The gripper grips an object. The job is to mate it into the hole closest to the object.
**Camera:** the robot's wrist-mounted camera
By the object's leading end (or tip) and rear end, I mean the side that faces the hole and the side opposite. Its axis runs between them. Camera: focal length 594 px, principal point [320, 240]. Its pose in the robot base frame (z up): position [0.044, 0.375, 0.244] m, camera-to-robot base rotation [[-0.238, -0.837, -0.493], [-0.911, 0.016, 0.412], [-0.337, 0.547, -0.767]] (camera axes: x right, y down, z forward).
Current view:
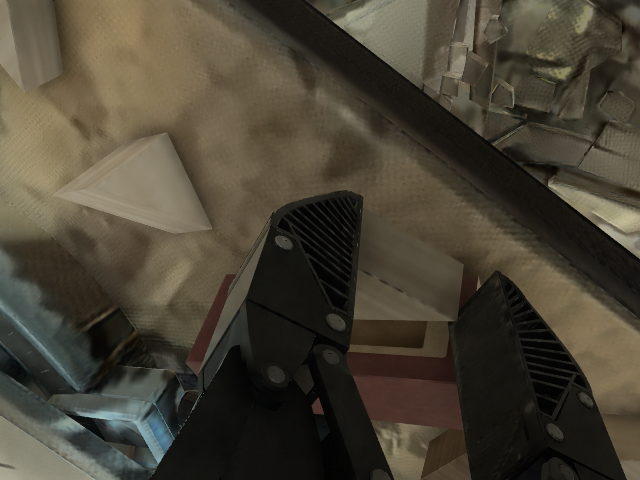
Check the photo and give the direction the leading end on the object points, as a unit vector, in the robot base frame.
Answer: [-0.98, 0.01, -0.22]
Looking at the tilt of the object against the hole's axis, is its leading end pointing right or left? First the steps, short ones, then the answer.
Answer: Leading end at [357, 291]
10 mm back along its center line: [349, 272]
If it were straight, that would be at [348, 273]
The difference has a component of 0.9 px right
At about 2.98 px/mm, that's 0.9 / 2.98 = 0.3 mm
Its rear end leans asin(0.3 / 10) = 2° that way, so its leading end points left
=> Left
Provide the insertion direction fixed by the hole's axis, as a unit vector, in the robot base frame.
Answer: [-0.97, 0.00, -0.26]
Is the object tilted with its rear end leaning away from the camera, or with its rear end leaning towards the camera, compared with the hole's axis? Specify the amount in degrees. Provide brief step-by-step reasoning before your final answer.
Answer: Leading end at [357, 291]
10 mm back along its center line: [349, 272]
If it were straight, that would be at [348, 273]
The difference has a component of 0.5 px away from the camera
At about 2.17 px/mm, that's 0.5 / 2.17 = 0.2 mm
Its rear end leans asin(0.2 / 10) = 1° that way, so its leading end points towards the camera
=> 1° away
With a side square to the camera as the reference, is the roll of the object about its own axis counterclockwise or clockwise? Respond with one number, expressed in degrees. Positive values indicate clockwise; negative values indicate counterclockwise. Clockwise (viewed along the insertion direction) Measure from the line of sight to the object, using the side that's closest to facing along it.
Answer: 29
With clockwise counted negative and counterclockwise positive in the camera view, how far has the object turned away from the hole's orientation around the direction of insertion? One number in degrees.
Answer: +2°
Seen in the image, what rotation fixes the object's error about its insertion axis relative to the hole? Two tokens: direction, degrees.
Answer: clockwise 2
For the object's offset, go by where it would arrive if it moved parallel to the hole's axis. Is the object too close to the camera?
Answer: Yes.
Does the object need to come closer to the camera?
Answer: No.
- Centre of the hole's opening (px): [337, 314]
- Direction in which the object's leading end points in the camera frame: [0.30, 0.70, 0.65]
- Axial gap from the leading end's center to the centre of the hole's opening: 27.1 mm
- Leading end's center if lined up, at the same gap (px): [315, 271]
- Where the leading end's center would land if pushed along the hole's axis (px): [376, 335]
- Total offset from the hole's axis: 20.7 mm
